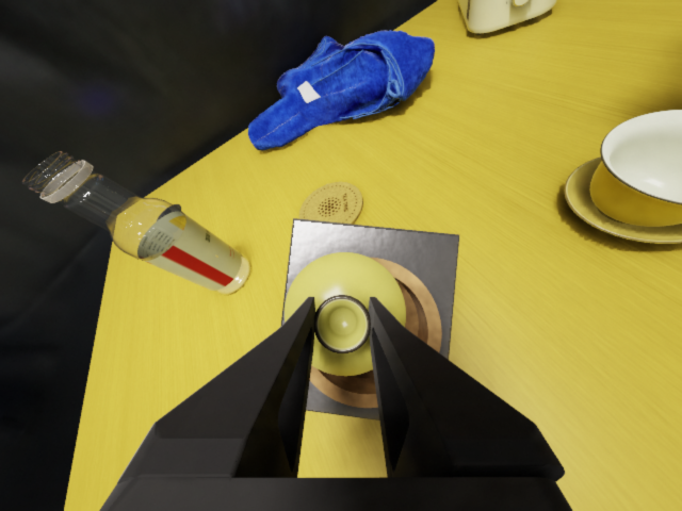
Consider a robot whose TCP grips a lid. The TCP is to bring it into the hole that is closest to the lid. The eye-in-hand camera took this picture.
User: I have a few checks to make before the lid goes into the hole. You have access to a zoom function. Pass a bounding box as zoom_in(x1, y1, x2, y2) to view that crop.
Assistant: zoom_in(190, 200, 470, 480)
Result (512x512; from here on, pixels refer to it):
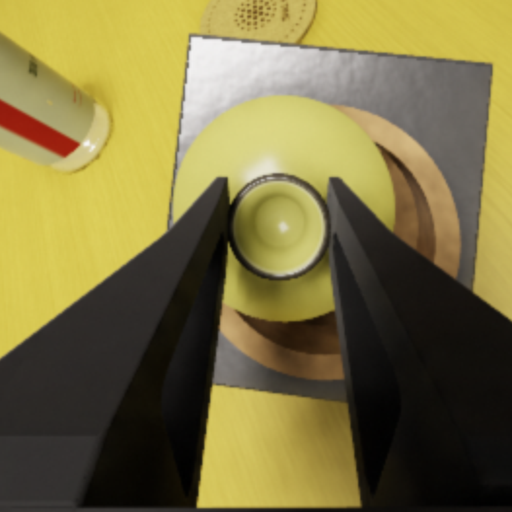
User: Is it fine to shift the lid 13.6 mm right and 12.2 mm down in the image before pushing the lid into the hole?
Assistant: Yes. It's already straight, so go ahead.
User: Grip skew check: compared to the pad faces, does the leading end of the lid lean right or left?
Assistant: Right
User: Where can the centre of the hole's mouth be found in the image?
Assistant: [321, 240]
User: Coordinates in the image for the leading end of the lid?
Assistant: [282, 205]
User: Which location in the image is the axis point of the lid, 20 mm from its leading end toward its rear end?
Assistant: [280, 217]
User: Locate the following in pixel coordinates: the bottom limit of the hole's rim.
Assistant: [322, 355]
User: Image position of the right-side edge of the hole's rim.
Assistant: [435, 241]
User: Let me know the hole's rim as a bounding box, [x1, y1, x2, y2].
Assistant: [211, 128, 434, 354]
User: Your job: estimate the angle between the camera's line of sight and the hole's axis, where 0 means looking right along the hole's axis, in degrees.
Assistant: 17
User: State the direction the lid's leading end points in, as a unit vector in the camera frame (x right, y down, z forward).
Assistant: [0.05, 0.07, 1.00]
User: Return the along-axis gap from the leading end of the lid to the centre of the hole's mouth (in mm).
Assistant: 1.4
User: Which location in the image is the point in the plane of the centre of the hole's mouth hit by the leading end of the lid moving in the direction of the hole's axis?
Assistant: [282, 204]
